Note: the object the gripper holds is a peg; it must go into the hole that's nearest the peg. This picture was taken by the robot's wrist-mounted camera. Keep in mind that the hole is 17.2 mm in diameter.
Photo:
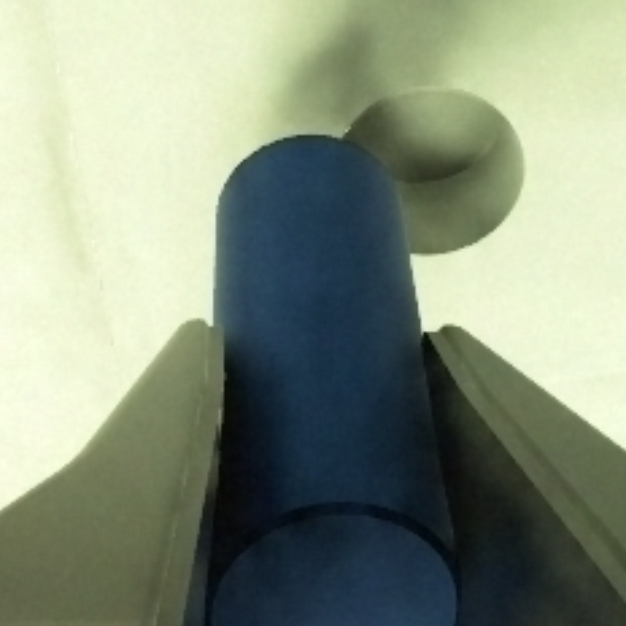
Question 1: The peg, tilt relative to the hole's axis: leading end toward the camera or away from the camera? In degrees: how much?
away, 1.1°
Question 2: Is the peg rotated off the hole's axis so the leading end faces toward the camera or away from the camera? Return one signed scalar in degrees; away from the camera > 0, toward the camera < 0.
1.1
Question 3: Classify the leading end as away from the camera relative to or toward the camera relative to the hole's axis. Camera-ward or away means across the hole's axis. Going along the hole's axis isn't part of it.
toward
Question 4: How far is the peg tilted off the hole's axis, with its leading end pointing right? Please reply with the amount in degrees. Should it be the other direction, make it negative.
-1.2
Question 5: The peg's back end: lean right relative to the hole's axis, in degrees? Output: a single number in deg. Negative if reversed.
1.2
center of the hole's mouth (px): [430, 172]
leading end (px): [309, 214]
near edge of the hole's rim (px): [424, 87]
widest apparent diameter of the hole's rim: 190 px
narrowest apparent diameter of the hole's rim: 166 px
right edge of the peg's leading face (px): [401, 204]
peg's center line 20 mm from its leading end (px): [318, 345]
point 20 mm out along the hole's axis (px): [447, 292]
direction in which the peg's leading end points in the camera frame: [-0.13, -0.40, 0.91]
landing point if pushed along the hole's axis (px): [308, 157]
